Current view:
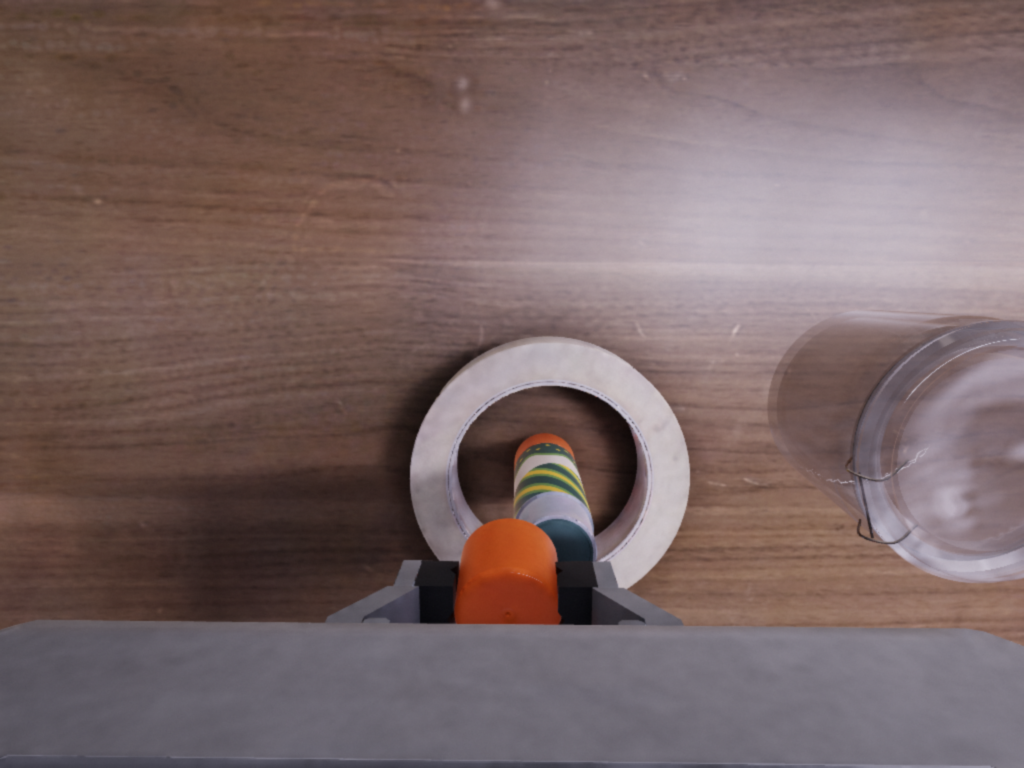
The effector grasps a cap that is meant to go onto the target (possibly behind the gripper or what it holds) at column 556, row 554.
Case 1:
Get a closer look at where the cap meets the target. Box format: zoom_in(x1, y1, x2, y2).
zoom_in(350, 350, 660, 660)
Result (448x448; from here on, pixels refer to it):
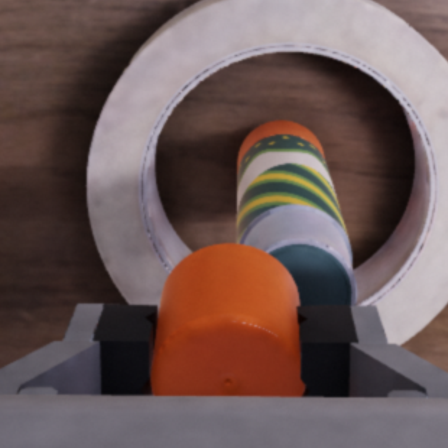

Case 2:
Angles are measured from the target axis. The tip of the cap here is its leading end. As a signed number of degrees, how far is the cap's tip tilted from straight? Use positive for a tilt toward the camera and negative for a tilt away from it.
+8.3°

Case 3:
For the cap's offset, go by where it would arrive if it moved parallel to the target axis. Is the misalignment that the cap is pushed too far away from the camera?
No

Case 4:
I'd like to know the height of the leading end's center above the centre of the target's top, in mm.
15.5 mm

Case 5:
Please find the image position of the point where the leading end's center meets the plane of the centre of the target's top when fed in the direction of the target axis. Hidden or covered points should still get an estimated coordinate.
(231, 272)

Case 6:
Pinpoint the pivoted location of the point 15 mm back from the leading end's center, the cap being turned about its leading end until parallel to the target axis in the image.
(229, 340)

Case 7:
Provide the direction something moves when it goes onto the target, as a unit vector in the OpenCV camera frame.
[0.01, -0.17, 0.99]

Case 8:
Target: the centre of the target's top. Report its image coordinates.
(298, 294)

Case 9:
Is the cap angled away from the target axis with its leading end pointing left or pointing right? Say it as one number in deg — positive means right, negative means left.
0.7

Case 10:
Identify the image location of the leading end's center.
(230, 304)

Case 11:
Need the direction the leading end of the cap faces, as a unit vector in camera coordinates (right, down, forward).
[0.01, -0.31, 0.95]
